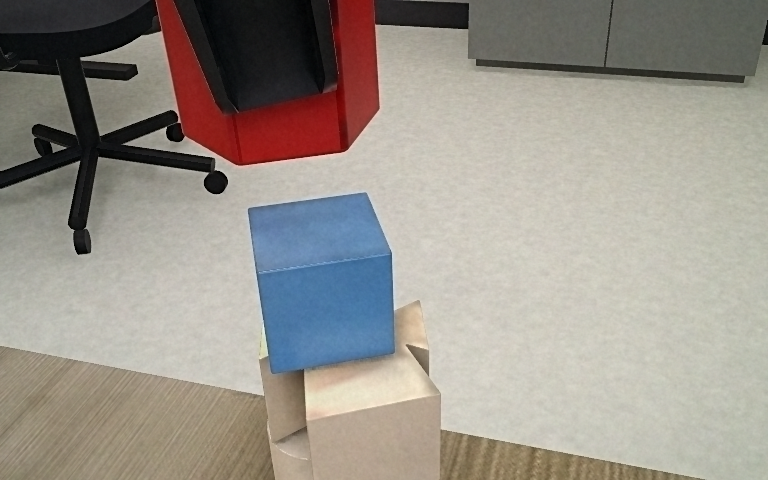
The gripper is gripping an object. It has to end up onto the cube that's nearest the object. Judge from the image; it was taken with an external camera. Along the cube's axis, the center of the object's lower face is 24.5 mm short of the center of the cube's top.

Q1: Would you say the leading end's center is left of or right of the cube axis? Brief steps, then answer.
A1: Leading end at (283, 123), cube at (315, 228)
Gap along the axis ≈ 24.5 mm
Pushed straight on, it lands at (294, 216)
Its miss has a component of 20.1 px left
Scale that way ≈ 4.19 px/mm
Offset = 20.1 / 4.19 = 4.8 mm
Answer: Left
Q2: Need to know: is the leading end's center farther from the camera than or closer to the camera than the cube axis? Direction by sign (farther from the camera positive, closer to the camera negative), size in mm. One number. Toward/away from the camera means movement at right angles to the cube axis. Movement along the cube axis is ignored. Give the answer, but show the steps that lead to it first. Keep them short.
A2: Leading end at (283, 123), cube at (315, 228)
Gap along the axis ≈ 24.5 mm
Pushed straight on, it lands at (294, 216)
Its miss has a component of 14.2 px farther from the camera
Scale that way ≈ 2.11 px/mm
Offset = 14.2 / 2.11 = 6.7 mm
Answer: +6.7
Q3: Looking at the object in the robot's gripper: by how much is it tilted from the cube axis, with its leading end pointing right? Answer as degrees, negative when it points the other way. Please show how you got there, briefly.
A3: Leading end at (283, 123)
10 mm back along its center line: (278, 80)
If it were straight, that would be at (279, 80)
The difference has a component of 0.7 px left
At about 4.58 px/mm, that's 0.7 / 4.58 = 0.2 mm
Its upper end leans asin(0.2 / 10) = 1° that way, so its leading end points right
Answer: +1
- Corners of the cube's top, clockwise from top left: (246, 207), (367, 190), (393, 252), (255, 273)
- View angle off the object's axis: 67°
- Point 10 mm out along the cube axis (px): (312, 191)
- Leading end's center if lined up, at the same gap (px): (306, 133)
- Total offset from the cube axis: 8.3 mm
